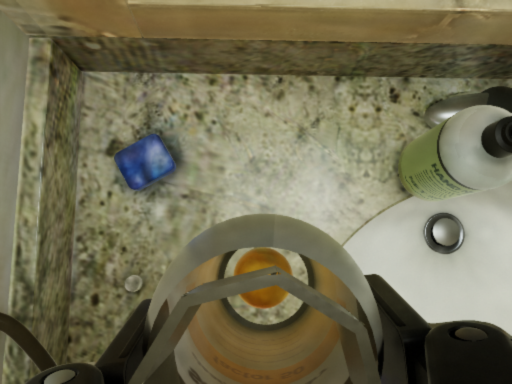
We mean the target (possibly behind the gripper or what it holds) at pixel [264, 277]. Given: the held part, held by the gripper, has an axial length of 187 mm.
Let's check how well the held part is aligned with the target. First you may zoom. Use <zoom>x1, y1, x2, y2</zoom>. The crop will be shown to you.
<zoom>150, 200, 320, 370</zoom>
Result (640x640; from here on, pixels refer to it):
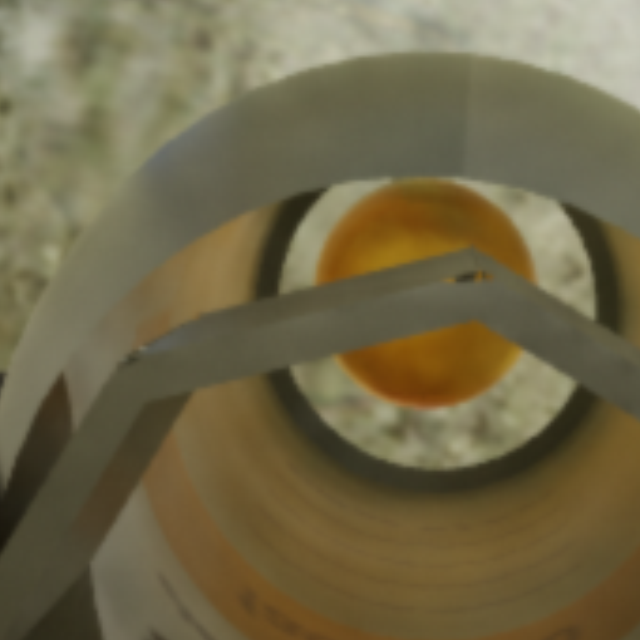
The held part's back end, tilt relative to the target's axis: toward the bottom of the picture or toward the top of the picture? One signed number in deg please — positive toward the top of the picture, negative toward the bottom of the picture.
-0.3
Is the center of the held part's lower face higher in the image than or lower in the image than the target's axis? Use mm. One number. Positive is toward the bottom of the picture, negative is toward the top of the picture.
+0.6
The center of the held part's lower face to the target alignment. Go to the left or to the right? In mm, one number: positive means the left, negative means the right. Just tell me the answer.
+0.1
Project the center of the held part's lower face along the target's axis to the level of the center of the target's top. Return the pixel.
(430,296)
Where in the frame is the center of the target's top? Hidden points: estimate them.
(430,292)
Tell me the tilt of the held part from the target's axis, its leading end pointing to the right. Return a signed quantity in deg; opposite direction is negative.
+3.1
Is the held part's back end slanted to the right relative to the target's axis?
No
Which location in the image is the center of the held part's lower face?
(436,305)
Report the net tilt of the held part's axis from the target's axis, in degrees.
3.1
